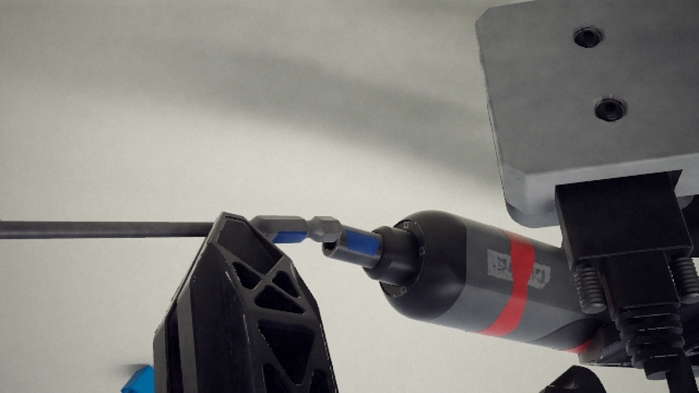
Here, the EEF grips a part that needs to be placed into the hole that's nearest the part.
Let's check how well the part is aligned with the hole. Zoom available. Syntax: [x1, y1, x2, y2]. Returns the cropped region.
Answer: [210, 130, 400, 320]
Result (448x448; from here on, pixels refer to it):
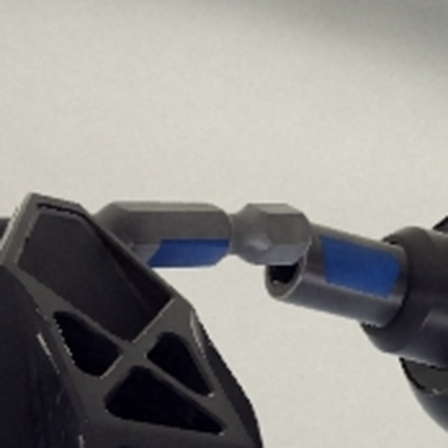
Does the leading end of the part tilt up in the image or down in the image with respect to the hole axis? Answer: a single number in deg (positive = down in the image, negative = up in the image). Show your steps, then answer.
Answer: Leading end at [296, 234]
20 mm back along its center line: [157, 234]
If it were straight, that would be at [140, 191]
The difference has a component of 37.1 px down in the image
At about 9.26 px/mm, that's 37.1 / 9.26 = 4.0 mm
Its tail end leans asin(4.0 / 20) = 12° that way, so its leading end points up in the image
Answer: -12
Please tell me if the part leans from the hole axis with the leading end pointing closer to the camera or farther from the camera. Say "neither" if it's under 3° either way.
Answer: Farther
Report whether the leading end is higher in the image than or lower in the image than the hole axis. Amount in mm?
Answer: Higher, 3.2 mm
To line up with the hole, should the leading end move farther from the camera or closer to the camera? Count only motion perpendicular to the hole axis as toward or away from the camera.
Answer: Farther
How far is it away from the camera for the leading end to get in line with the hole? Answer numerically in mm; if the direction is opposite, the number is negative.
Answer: 8.1
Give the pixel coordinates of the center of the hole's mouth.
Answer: [284, 258]
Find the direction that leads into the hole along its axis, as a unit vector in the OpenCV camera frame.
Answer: [0.84, 0.26, 0.48]
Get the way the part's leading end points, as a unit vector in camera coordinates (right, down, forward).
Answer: [0.73, 0.03, 0.68]
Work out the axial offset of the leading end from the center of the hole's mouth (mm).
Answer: 3.7 mm
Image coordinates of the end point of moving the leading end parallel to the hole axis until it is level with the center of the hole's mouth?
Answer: [323, 241]
